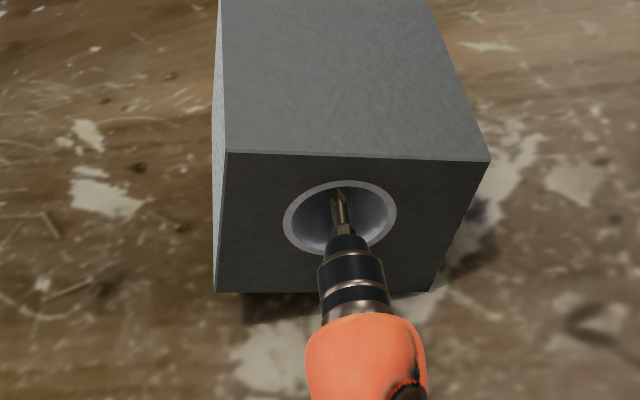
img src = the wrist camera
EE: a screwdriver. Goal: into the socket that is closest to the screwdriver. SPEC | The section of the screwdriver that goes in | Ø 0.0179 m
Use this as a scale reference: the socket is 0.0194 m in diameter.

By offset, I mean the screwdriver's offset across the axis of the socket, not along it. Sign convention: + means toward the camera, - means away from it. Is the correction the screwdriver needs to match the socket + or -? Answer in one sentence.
The correction is -.
